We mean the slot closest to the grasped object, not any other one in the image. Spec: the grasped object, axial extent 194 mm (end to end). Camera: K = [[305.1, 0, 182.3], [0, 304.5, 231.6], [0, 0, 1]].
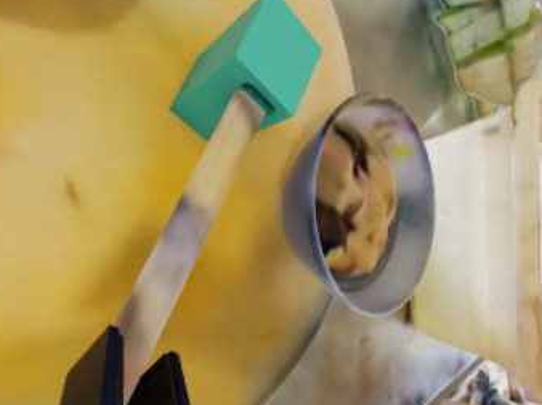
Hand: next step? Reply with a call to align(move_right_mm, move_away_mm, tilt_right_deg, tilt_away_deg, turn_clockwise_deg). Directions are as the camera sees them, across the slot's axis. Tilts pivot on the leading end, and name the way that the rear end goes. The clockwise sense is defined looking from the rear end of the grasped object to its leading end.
align(2.0, -1.8, 1, 0, 0)
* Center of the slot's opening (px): (256, 100)
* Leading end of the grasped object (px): (249, 104)
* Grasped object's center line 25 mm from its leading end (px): (227, 148)
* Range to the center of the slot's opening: 15.3 cm
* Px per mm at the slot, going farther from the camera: 1.6
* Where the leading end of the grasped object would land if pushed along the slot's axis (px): (251, 100)
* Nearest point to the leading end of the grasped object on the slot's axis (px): (254, 103)
